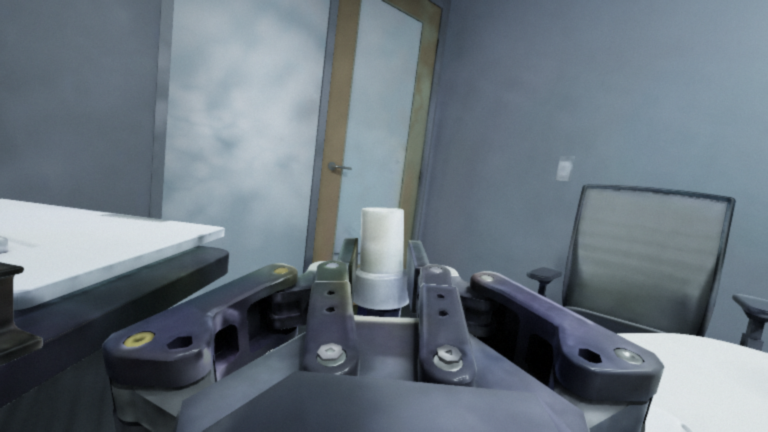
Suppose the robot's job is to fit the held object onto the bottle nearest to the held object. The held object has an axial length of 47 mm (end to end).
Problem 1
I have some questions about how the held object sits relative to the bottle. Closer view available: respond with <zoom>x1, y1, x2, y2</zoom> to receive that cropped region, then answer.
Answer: <zoom>270, 200, 430, 360</zoom>
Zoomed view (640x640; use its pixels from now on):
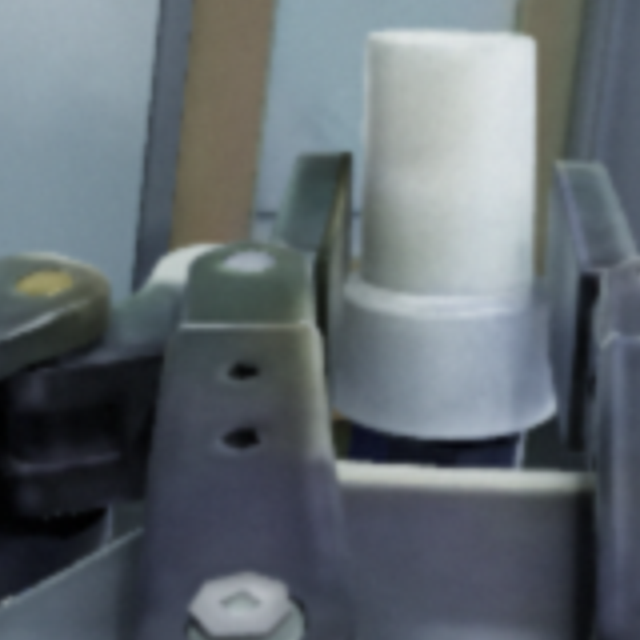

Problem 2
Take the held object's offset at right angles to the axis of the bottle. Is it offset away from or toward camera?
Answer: Toward

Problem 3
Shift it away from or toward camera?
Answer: Away

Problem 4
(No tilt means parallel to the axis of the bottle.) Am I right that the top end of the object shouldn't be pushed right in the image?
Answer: No

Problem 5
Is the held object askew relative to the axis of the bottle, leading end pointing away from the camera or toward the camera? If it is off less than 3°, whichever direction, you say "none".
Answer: none
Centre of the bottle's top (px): (441, 417)
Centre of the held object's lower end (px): (444, 400)
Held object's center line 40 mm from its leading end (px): (450, 90)
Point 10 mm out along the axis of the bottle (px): (450, 344)
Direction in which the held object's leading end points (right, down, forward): [-0.02, 1.00, 0.07]
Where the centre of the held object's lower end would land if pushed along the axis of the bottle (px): (440, 429)
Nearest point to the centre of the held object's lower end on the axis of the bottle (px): (444, 389)
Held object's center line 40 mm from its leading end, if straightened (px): (483, 93)
